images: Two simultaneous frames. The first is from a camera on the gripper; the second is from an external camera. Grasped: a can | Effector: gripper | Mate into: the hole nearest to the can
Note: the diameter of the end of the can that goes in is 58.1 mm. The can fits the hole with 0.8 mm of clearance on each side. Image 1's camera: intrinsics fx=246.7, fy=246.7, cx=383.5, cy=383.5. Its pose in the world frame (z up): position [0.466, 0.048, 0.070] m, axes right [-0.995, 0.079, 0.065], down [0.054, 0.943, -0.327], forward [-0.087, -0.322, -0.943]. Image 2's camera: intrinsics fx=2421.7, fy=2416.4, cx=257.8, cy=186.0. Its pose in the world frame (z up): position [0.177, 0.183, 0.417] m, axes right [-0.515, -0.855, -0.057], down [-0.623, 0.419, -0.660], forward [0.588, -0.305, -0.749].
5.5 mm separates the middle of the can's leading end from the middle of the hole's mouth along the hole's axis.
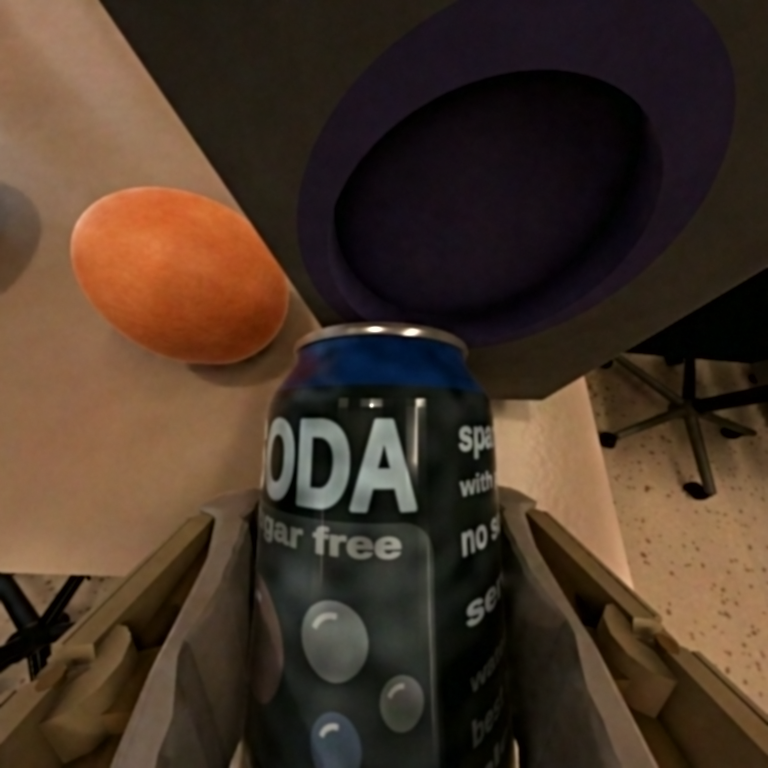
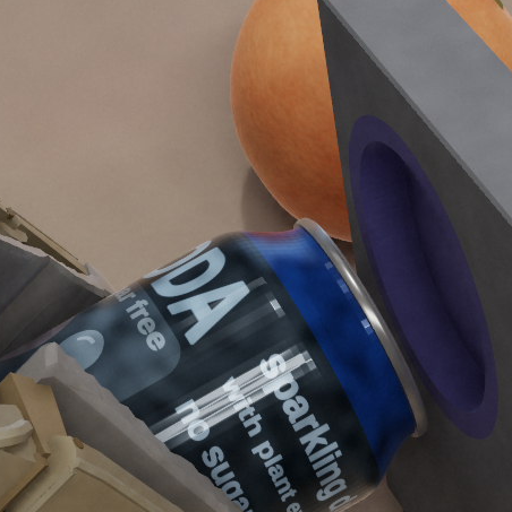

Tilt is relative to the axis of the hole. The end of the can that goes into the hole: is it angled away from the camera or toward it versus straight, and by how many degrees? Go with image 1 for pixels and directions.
Toward the camera, 10°
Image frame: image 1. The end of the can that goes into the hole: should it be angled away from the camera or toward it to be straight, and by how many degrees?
Away from the camera, 10°
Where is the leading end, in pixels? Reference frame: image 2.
(366, 323)
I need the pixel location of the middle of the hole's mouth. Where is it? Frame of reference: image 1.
(464, 276)
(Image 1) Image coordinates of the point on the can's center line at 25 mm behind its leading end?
(380, 431)
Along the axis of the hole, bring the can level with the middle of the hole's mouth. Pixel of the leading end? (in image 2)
(388, 315)
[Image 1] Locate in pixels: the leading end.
(381, 354)
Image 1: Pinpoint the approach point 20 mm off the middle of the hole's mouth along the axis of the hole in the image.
(469, 357)
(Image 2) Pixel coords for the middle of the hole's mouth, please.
(420, 277)
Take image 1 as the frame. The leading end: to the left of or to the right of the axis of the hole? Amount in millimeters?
22 mm left
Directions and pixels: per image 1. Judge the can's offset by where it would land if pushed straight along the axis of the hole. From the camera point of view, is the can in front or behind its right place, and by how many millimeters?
Behind, 28 mm
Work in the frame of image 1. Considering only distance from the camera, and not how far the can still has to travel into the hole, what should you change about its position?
Move it closer to the camera
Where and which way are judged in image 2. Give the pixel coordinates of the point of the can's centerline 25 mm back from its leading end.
(267, 379)
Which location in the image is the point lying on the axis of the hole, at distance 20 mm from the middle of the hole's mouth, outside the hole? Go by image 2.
(331, 310)
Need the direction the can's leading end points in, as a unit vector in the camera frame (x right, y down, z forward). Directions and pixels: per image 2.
[0.87, -0.48, 0.13]
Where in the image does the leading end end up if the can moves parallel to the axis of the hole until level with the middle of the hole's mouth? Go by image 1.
(382, 340)
